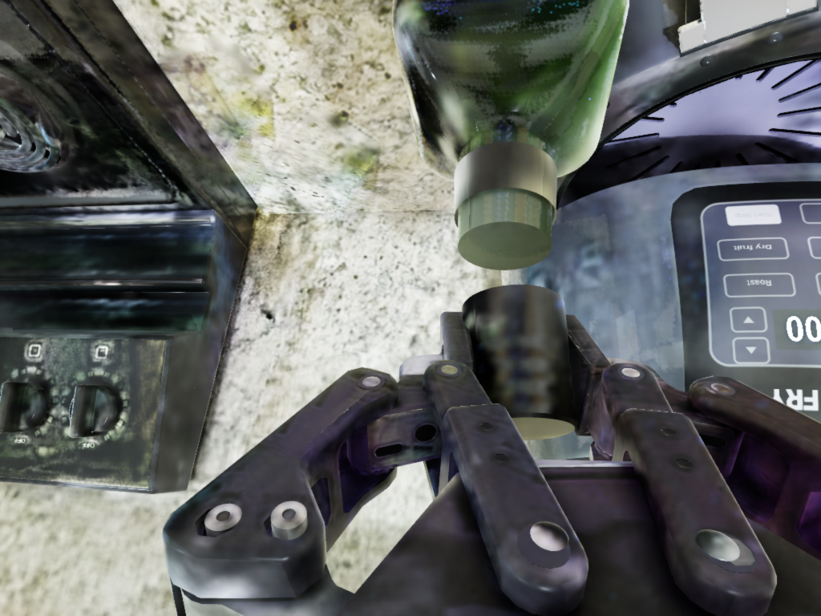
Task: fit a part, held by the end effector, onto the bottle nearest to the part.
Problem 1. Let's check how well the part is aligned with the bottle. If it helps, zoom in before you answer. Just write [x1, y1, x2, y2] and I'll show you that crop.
[350, 160, 660, 470]
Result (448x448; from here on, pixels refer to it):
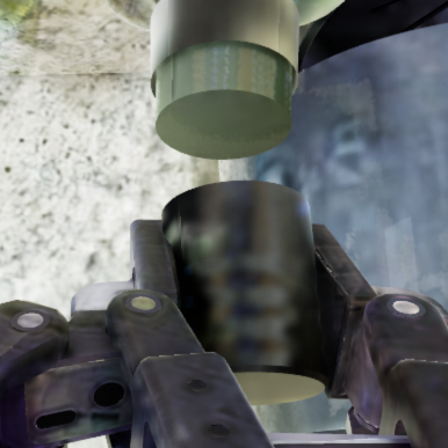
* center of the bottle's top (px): (222, 127)
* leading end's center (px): (234, 214)
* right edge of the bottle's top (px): (292, 126)
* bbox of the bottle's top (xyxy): [155, 89, 292, 160]
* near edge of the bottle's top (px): (222, 89)
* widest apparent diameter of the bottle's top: 137 px
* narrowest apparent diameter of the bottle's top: 71 px
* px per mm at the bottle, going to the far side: 2.5
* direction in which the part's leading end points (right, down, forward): [0.02, -0.90, 0.43]
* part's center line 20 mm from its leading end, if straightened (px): (233, 304)
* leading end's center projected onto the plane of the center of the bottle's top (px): (234, 157)
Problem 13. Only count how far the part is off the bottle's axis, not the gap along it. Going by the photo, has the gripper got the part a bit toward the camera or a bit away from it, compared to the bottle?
A bit away from the camera, 12.9 mm.
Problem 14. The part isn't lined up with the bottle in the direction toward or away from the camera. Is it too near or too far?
Too far
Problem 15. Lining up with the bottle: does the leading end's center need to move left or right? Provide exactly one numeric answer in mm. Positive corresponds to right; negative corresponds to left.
-2.5
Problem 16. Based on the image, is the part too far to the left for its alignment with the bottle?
No
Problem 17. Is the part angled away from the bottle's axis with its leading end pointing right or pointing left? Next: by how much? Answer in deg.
4° left
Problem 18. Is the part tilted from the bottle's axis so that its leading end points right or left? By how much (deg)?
4° left
